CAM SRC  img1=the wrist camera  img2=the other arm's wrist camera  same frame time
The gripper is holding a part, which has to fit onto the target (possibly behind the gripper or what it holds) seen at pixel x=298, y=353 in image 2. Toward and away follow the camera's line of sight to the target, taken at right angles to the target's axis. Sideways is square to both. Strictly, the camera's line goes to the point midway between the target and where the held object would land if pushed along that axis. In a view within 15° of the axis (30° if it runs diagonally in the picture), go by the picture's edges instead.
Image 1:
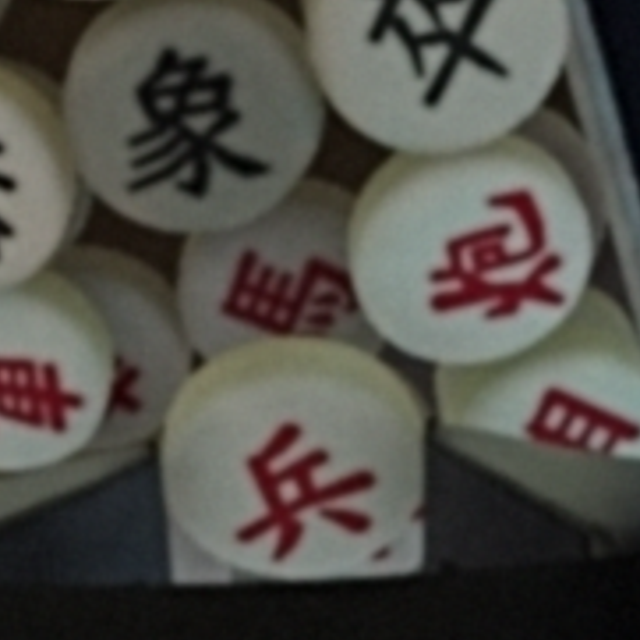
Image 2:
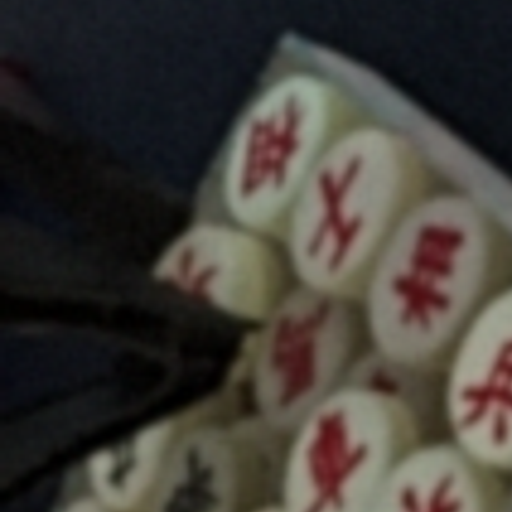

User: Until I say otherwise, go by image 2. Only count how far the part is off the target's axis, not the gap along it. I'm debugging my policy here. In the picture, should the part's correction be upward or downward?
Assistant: Downward
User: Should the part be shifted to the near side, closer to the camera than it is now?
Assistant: No
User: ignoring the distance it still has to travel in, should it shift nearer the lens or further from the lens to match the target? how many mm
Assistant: further from the lens, 1 mm
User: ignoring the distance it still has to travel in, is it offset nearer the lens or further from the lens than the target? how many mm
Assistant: nearer the lens, 1 mm
